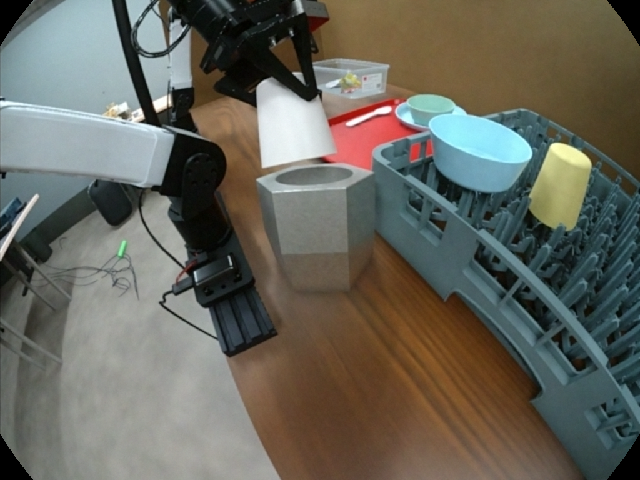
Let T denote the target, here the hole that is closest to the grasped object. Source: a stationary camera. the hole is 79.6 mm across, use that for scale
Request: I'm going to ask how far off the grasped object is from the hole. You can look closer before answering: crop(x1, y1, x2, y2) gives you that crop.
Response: crop(220, 70, 410, 260)
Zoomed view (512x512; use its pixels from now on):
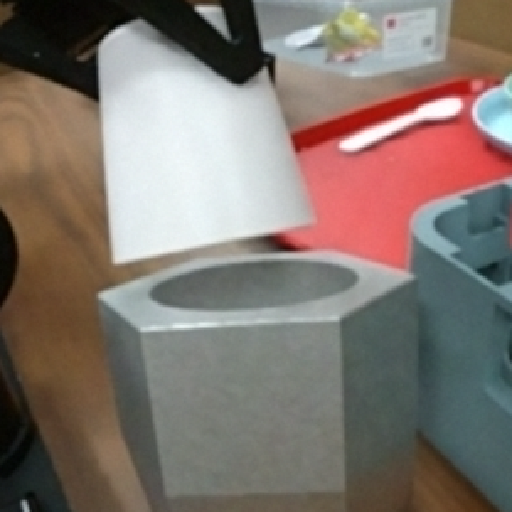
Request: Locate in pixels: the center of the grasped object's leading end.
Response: (215, 243)
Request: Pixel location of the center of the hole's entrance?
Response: (253, 281)
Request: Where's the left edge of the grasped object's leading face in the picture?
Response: (115, 265)
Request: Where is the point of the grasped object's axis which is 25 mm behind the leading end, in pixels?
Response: (202, 178)
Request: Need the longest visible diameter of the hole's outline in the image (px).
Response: 212
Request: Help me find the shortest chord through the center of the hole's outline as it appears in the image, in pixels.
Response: 49
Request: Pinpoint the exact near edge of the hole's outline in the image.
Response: (258, 309)
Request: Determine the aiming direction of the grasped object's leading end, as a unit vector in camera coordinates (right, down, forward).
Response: [0.18, 0.93, 0.32]
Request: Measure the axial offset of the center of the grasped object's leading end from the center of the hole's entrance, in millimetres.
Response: 16.0
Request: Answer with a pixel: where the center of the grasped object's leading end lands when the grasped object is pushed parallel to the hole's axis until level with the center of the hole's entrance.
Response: (219, 285)
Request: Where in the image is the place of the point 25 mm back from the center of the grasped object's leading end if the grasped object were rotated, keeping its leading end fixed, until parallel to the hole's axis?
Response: (208, 177)
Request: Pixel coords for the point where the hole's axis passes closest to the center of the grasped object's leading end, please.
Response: (250, 240)
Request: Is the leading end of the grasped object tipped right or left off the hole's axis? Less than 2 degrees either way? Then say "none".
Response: Right
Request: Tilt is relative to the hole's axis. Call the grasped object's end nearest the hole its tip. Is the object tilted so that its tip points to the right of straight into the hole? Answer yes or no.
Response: yes
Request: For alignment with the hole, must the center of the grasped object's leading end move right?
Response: Yes
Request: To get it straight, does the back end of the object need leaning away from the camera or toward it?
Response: Toward the camera
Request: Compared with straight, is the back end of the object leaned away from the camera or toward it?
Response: Away from the camera
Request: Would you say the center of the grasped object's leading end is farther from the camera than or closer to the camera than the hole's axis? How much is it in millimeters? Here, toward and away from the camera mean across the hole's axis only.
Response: Hard to tell from this view: probably between 2.0 mm closer and 10.0 mm farther. I'd look again from closer, or from another side.
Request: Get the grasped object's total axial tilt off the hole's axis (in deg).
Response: 11
